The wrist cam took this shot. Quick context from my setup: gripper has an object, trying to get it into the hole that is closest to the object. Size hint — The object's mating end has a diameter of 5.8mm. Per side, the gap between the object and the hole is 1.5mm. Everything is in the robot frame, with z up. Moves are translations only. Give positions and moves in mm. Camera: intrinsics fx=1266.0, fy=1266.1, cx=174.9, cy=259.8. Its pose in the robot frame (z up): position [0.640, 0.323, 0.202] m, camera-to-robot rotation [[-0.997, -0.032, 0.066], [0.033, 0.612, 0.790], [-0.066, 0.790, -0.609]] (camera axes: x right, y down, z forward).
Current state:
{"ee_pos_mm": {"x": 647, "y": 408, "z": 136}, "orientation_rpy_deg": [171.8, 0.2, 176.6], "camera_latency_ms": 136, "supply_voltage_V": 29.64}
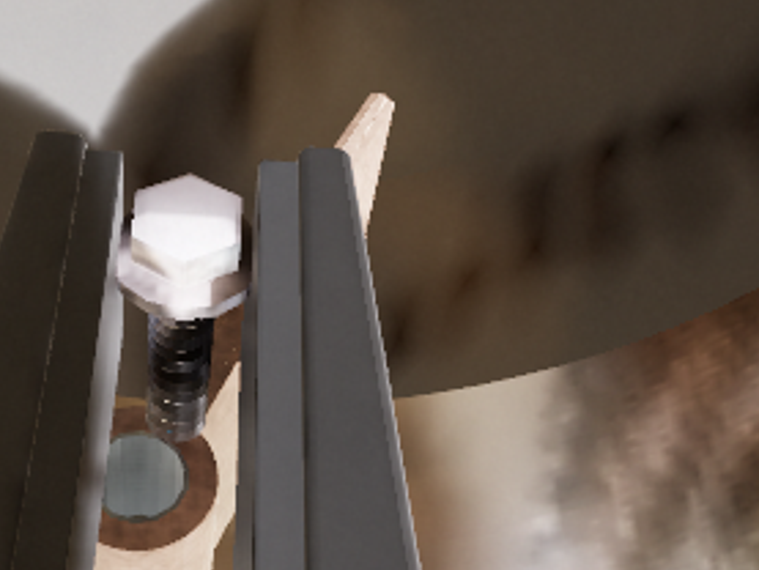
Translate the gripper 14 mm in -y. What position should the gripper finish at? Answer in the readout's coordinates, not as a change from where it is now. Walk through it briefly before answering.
Now at {"x": 647, "y": 408, "z": 136}
Move by {"x": 0, "y": -14, "z": 0}
x: 647 + 0 = 647
y: 408 - 14 = 394
z: 136 + 0 = 136
=> {"x": 647, "y": 394, "z": 136}

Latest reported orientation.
[171.8, 0.2, 176.6]

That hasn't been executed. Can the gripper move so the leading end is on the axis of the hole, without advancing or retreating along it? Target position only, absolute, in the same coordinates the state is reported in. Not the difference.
{"x": 650, "y": 408, "z": 141}
